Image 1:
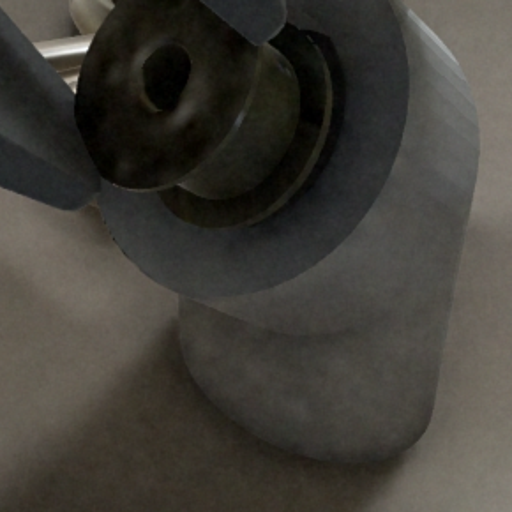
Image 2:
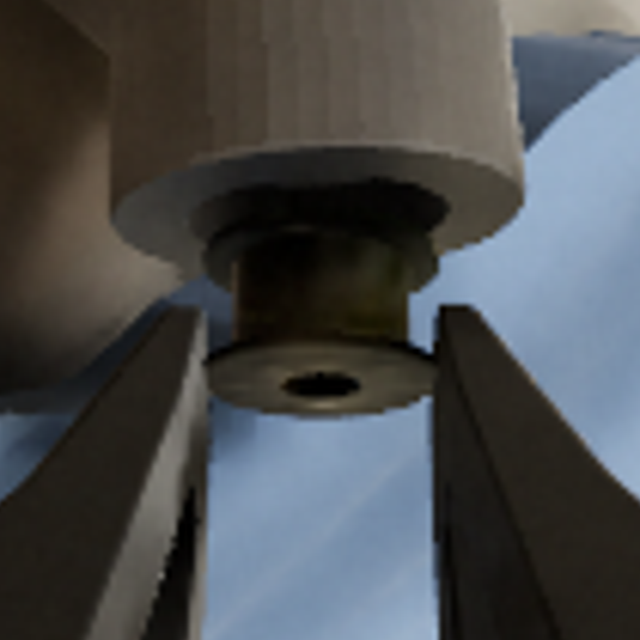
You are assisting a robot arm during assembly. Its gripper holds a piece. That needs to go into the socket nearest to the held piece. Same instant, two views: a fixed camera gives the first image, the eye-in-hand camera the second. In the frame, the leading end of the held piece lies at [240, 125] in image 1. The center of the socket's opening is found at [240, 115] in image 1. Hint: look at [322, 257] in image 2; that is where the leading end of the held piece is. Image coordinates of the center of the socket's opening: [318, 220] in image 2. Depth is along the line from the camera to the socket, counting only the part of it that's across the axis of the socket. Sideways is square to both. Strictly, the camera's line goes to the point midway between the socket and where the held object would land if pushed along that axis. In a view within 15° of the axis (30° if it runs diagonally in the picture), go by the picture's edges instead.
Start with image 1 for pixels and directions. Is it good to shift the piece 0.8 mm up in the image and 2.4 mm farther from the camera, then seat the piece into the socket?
Not yet. Swing the piece's rear end 8° closer to the camera, pivoting on its leading end. Then make that move, and guide it straight in.
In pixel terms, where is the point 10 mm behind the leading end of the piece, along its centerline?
[172, 82]
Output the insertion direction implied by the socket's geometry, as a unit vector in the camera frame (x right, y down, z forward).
[0.45, 0.09, 0.89]
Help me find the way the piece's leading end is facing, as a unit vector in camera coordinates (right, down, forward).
[0.54, 0.16, 0.82]
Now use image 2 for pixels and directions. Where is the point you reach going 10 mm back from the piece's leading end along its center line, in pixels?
[321, 366]
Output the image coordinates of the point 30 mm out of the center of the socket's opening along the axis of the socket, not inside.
[337, 574]
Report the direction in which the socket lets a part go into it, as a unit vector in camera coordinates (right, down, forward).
[-0.04, -0.90, 0.44]
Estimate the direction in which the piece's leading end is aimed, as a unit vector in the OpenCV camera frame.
[0.01, -0.84, 0.55]
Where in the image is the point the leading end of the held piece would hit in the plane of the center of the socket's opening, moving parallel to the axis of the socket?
[320, 229]
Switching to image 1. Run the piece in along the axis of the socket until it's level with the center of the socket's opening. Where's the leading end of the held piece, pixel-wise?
[253, 134]
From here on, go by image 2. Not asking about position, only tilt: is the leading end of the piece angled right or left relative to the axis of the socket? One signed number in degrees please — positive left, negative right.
-3
